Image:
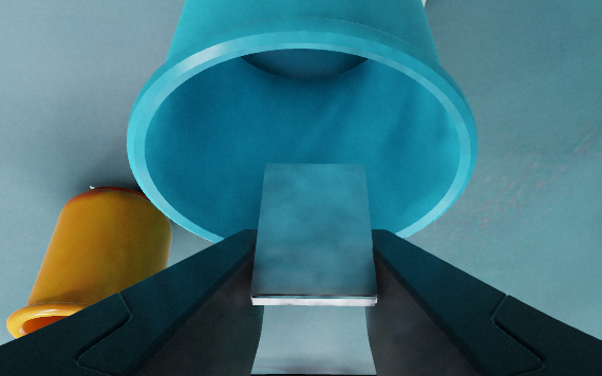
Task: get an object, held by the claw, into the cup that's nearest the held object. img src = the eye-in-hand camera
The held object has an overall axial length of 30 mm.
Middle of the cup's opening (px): (302, 180)
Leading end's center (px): (314, 213)
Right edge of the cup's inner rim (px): (458, 181)
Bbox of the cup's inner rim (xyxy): [141, 51, 462, 255]
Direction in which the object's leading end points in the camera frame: [0.01, -0.73, 0.68]
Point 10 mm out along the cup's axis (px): (302, 222)
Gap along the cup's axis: 3.9 mm
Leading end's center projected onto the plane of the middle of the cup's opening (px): (314, 197)
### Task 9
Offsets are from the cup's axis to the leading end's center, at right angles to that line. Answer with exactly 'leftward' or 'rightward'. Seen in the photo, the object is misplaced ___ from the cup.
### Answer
rightward
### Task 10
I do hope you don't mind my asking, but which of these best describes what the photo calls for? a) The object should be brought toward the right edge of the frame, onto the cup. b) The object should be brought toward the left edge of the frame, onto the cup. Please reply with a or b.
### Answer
b
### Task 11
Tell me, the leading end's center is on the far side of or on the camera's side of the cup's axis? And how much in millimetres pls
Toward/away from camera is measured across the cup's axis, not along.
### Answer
Far side, 5.8 mm
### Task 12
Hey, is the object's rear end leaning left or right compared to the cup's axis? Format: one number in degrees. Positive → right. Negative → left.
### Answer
-1
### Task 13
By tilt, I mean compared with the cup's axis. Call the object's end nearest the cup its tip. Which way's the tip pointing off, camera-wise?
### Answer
Away from the camera.
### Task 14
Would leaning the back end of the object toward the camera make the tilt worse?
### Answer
Yes
